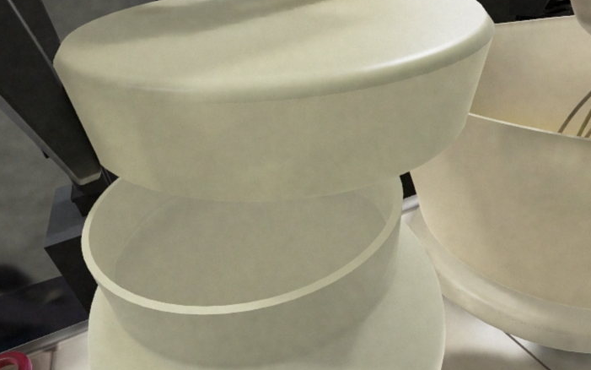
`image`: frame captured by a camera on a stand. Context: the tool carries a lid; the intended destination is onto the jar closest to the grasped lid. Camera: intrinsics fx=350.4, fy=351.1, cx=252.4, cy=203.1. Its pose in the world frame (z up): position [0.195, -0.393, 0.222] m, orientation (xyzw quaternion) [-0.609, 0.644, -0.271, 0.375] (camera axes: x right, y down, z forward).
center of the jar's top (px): (237, 185)
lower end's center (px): (267, 92)
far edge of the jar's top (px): (232, 126)
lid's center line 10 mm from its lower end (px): (264, 44)
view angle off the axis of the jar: 58°
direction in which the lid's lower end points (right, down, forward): [0.08, 0.78, 0.62]
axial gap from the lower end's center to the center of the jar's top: 18 mm
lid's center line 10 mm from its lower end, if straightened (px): (261, 44)
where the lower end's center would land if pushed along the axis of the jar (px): (277, 163)

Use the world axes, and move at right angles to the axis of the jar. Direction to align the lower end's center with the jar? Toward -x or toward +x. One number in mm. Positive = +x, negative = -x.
-8

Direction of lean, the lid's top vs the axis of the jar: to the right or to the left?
right

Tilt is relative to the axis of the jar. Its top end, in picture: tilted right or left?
right

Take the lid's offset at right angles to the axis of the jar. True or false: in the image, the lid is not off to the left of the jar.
True

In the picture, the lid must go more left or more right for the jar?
More left

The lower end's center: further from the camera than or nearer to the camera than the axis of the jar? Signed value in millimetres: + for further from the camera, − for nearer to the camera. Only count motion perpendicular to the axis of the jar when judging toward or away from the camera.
7

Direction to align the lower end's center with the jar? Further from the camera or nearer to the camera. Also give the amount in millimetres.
7 mm nearer

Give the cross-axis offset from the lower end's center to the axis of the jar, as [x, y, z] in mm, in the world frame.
[-8.1, 9.7, 0.0]

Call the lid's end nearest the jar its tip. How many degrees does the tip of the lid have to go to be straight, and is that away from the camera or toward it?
4°, toward the camera

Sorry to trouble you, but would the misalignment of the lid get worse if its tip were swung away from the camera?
Yes

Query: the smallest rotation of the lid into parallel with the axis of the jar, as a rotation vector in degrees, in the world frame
[-4, 3, 0]
